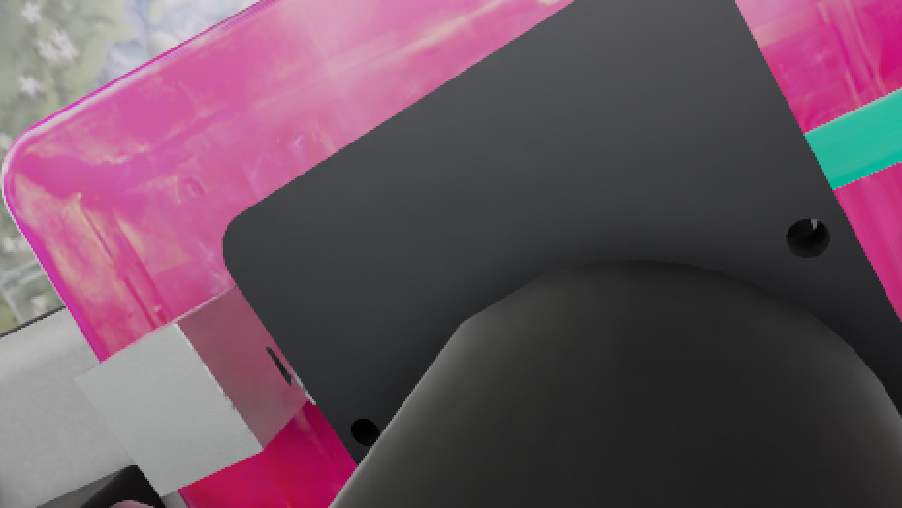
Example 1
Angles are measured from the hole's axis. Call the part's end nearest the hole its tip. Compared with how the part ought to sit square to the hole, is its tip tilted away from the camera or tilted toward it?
Away from the camera
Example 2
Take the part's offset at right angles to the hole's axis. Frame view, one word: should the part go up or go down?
up
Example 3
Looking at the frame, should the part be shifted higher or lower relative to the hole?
Higher
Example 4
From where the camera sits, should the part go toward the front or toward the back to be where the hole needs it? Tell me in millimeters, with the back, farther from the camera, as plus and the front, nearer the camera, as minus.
+2 mm
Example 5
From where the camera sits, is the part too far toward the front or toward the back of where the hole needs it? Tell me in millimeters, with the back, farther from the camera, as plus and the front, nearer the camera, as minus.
-2 mm
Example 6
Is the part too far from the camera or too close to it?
Too close to the camera, by 2 mm.
